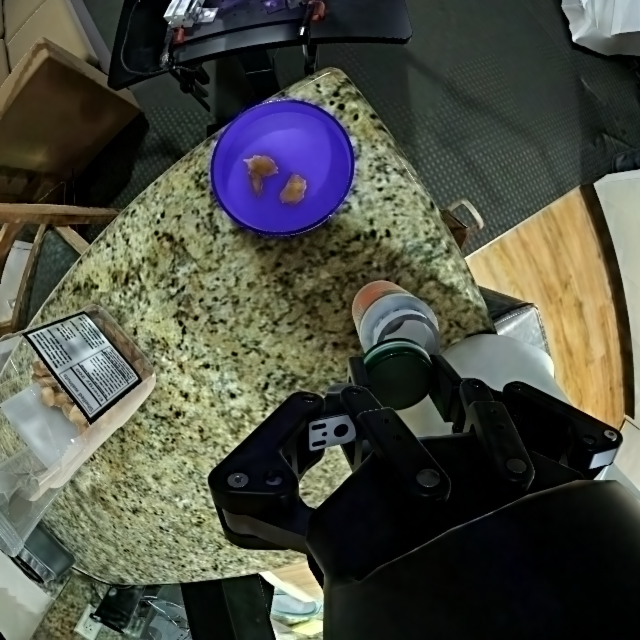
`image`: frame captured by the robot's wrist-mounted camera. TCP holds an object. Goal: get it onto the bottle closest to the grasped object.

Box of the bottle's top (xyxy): [376, 314, 440, 377]
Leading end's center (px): (394, 368)
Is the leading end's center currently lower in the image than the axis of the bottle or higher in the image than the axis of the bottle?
Lower
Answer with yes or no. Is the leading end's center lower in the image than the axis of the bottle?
Yes
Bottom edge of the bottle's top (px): (406, 377)
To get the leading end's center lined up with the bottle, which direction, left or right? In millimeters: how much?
9.2 mm right
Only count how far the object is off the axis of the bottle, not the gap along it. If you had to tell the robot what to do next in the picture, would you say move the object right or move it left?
I'd say move it right.
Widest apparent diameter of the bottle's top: 66 px
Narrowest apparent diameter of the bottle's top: 60 px
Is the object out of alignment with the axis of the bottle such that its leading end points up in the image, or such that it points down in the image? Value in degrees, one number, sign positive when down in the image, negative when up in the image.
-13.7
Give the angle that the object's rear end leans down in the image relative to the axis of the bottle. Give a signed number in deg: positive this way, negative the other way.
13.7
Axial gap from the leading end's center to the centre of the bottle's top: 6.8 mm
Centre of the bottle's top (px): (409, 346)
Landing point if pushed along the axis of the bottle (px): (392, 363)
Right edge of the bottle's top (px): (440, 346)
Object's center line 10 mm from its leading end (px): (397, 379)
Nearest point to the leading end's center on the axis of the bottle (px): (412, 350)
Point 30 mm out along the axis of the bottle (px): (424, 367)
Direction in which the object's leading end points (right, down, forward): [0.02, -0.46, 0.89]
